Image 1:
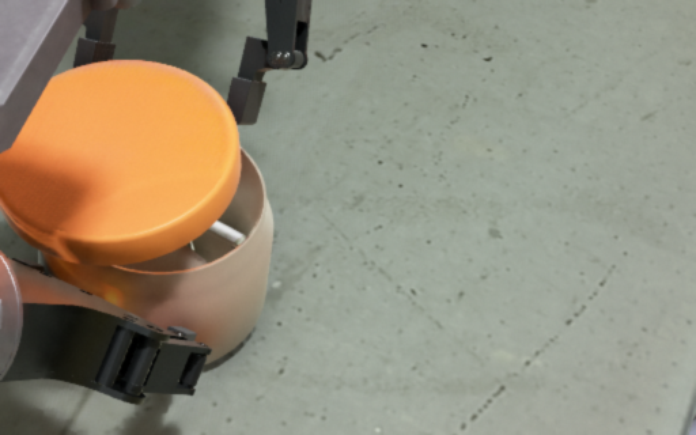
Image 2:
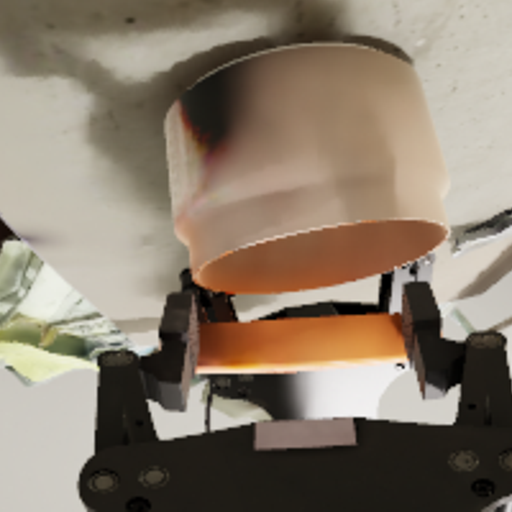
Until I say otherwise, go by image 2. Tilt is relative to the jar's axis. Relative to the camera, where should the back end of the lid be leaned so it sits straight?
Toward the camera
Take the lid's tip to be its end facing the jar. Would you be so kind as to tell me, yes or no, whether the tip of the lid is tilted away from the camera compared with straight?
No
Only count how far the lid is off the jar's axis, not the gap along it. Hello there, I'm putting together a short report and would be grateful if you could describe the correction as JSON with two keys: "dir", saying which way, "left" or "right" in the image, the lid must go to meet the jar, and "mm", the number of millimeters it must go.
{"dir": "right", "mm": 11.1}
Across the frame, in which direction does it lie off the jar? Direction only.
left
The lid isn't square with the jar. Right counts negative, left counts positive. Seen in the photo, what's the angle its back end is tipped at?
6.5°
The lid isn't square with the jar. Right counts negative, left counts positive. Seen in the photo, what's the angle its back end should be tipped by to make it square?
-6.5°
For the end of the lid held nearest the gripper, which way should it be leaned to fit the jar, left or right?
right
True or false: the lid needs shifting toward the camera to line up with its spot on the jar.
True
